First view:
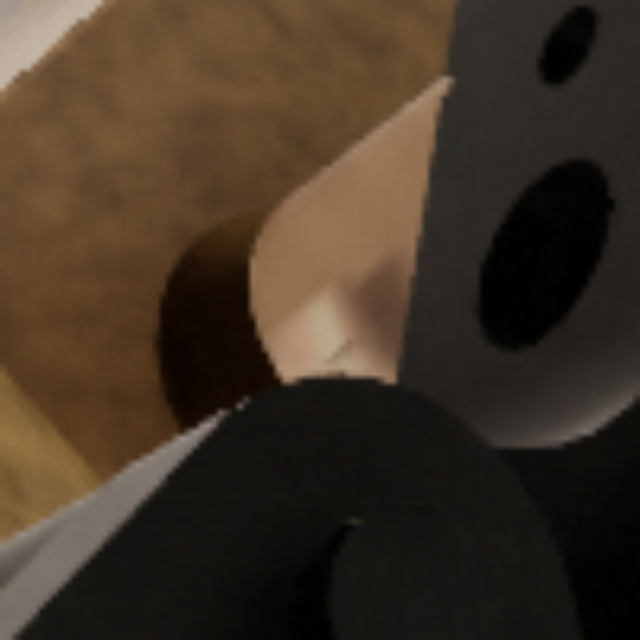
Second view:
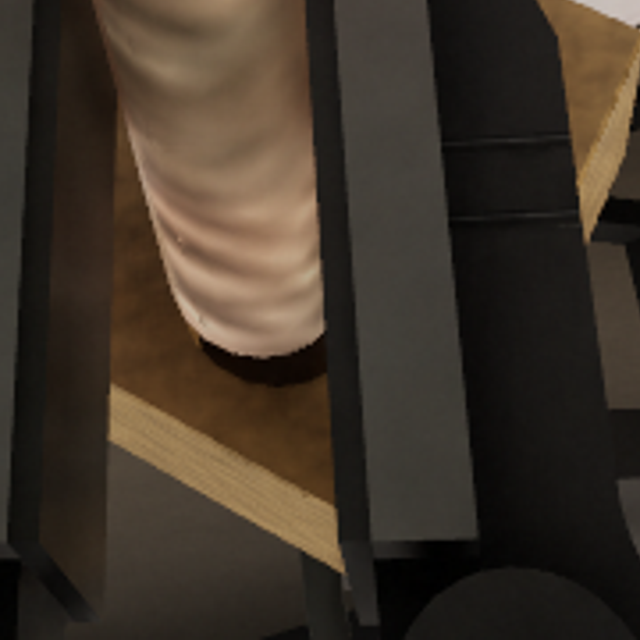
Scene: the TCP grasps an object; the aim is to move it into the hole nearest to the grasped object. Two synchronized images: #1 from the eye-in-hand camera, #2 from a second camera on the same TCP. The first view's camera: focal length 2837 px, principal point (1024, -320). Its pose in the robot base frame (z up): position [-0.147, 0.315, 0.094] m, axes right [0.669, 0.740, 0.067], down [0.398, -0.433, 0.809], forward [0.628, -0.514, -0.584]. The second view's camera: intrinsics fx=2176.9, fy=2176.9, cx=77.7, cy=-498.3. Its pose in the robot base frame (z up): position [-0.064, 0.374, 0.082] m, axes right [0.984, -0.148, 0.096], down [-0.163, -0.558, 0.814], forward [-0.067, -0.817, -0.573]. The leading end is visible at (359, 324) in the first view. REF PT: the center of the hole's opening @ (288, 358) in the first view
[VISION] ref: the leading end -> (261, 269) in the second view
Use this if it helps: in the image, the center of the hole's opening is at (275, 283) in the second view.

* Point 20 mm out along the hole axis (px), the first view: (553, 223)
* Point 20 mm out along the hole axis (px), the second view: (254, 207)
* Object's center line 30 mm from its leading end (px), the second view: (222, 68)
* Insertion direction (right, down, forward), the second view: [0.15, 0.56, 0.82]
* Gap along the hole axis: 6.6 mm
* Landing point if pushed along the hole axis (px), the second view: (268, 292)
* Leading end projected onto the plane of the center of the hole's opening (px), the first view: (276, 366)

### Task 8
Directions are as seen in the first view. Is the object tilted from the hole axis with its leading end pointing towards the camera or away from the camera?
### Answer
Towards

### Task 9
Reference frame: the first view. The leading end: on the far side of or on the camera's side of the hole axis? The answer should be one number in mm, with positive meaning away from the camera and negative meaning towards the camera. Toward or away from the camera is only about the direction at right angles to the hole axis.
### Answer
-0.9

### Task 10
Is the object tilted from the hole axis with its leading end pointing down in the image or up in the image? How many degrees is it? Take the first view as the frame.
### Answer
Down, 7°

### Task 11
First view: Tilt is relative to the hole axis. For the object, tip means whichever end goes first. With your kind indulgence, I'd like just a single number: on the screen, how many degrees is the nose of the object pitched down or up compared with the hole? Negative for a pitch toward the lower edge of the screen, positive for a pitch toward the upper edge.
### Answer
-7°
